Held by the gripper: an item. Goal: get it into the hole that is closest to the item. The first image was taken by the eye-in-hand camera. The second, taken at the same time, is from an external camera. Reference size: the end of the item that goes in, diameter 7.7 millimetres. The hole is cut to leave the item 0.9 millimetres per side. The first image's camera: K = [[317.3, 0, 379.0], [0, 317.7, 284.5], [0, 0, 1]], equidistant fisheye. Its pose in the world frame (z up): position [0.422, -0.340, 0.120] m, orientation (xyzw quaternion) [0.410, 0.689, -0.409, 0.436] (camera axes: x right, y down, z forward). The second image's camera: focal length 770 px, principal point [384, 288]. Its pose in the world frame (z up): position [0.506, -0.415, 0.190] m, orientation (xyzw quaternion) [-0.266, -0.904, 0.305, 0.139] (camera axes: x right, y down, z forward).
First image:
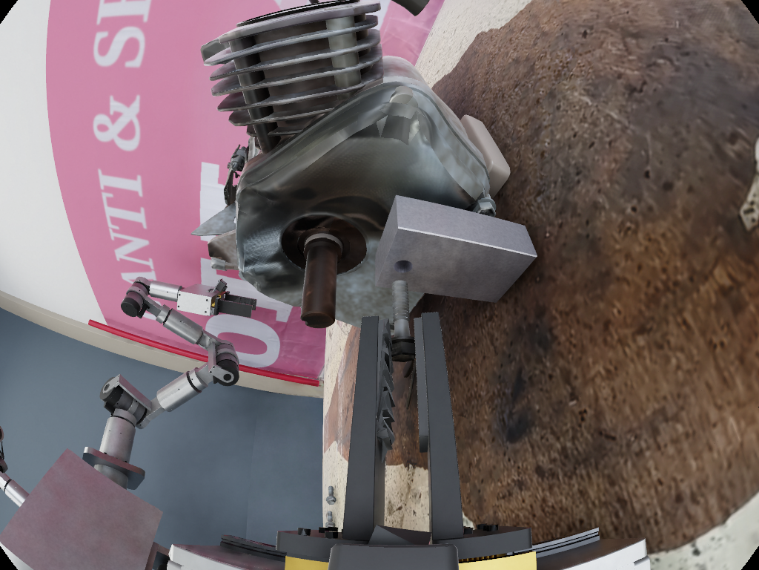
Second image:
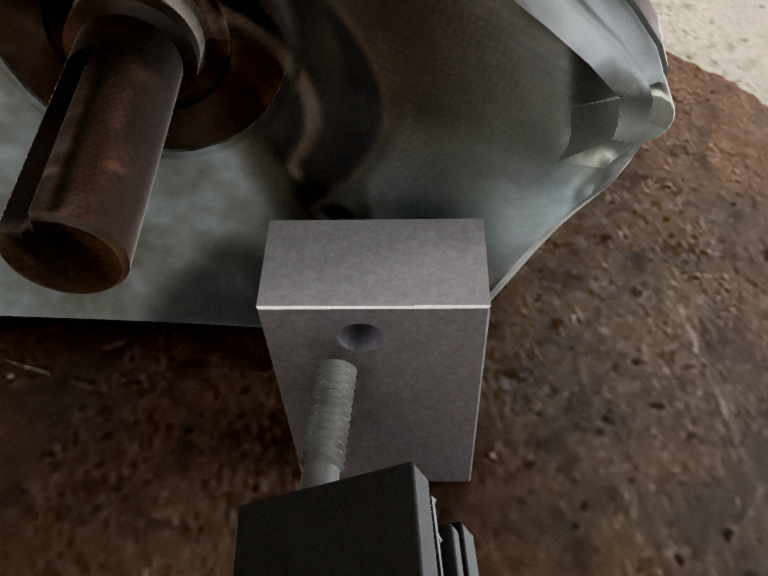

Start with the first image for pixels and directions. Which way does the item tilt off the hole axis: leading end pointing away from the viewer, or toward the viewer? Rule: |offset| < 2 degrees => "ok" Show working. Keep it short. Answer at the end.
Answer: If it were straight, the item would be seen about 54° from end-on
It's seen about 58° from end-on
Its rear end leans 58 - 54 = 4° away from the viewer, so its leading end points toward the viewer
=> Toward
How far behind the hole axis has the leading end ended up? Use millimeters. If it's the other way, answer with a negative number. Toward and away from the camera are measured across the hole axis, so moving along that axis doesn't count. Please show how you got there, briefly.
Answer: The first image: leading end at [399, 284], hole at [403, 266]
The second image: leading end at [336, 370], hole at [361, 338]
Let g be the gap along the axis, d the offset away from the first image's camera, and s the offset to the right in the first image
s ≈ -2.1 mm
In the first image it looks 8.6 mm out along the axis: 0.77 g + 0.64 d + 0.01 s = 8.6
In the second image it looks -4.4 mm across the axis (right is positive): -0.92 d + 0.4 s = -4.4
Solving: g = 8.0 mm, d = 3.9 mm
=> 3.9
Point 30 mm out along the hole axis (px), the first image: [406, 320]
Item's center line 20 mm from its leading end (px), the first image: [401, 322]
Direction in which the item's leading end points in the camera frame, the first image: [-0.01, -0.85, 0.53]
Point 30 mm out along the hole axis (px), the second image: [354, 481]
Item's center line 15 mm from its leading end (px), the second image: [325, 442]
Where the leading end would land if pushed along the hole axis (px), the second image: [339, 335]
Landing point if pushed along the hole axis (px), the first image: [399, 271]
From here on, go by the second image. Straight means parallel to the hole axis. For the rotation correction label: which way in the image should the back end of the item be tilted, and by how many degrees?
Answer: Right, 4°
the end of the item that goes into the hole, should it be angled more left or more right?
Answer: left
